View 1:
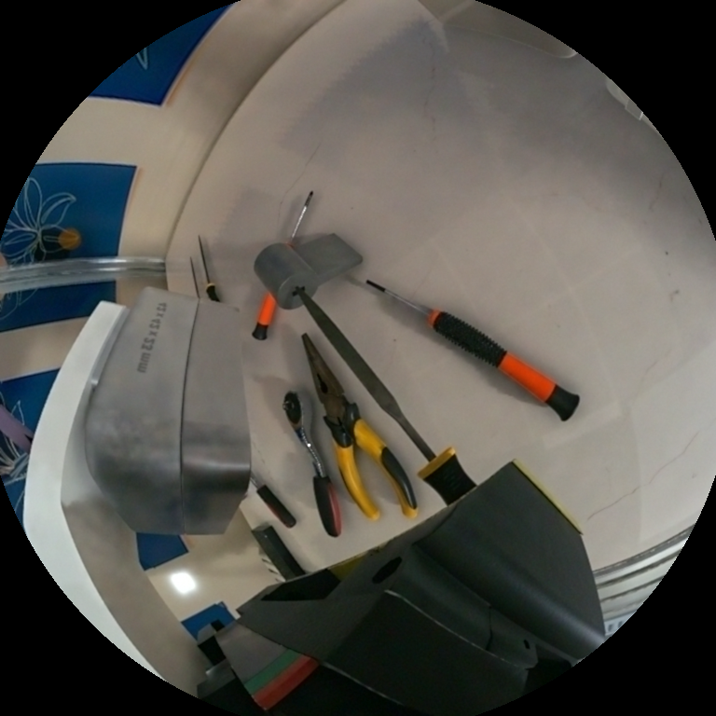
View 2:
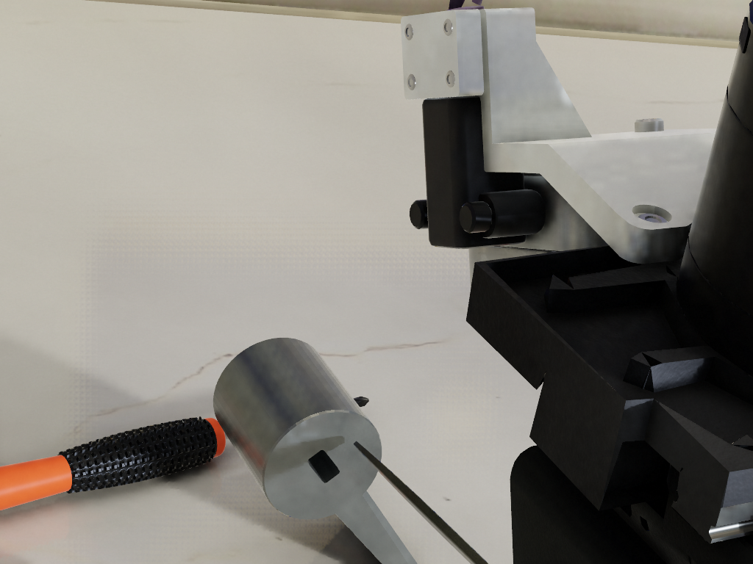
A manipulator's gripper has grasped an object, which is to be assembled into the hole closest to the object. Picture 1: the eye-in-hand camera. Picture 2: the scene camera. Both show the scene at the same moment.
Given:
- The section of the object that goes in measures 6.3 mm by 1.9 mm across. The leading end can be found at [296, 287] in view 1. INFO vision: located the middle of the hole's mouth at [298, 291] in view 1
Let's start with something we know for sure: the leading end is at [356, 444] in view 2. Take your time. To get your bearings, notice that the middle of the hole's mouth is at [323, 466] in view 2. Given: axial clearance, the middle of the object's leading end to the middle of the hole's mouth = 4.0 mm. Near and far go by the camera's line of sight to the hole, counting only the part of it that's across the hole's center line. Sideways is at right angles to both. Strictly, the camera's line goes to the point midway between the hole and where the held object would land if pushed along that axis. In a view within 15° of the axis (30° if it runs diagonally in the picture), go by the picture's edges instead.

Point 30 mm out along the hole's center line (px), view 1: [325, 323]
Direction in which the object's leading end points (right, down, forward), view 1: [-0.56, -0.71, 0.43]
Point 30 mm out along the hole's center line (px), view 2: [373, 538]
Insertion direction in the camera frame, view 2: [-0.40, -0.46, 0.79]
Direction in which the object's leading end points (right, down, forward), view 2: [-0.44, -0.35, 0.82]
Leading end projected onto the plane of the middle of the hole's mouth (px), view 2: [349, 435]
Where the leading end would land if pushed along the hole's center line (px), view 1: [292, 283]

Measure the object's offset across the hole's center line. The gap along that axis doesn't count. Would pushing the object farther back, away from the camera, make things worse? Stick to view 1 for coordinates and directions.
No

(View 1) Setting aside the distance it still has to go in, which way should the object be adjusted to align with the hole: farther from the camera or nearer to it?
Farther

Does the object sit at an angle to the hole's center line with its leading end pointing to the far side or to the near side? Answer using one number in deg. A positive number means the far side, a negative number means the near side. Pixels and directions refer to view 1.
7

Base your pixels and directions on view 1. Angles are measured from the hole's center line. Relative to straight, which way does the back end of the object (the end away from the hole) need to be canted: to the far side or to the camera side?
Far side

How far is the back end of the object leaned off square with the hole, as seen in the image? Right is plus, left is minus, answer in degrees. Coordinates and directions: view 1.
-2°

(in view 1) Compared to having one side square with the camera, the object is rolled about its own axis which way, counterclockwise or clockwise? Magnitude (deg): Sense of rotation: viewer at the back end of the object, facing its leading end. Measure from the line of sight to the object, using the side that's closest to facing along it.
Unclear from this view: somewhere between 51° clockwise and 13° clockwise. A closer look or another angle would help.

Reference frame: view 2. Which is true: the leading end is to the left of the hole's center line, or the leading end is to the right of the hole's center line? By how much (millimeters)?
Right, 9.3 mm

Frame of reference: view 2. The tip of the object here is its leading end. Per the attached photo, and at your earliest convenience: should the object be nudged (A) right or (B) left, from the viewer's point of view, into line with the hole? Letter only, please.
B

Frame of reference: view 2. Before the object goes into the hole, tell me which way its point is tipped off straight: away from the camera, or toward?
Away

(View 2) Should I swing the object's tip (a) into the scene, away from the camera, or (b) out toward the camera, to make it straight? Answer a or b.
b

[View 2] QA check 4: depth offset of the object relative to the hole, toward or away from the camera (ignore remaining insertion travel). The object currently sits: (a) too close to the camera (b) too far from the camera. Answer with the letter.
a

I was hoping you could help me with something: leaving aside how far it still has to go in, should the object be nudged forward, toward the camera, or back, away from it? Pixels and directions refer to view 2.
back
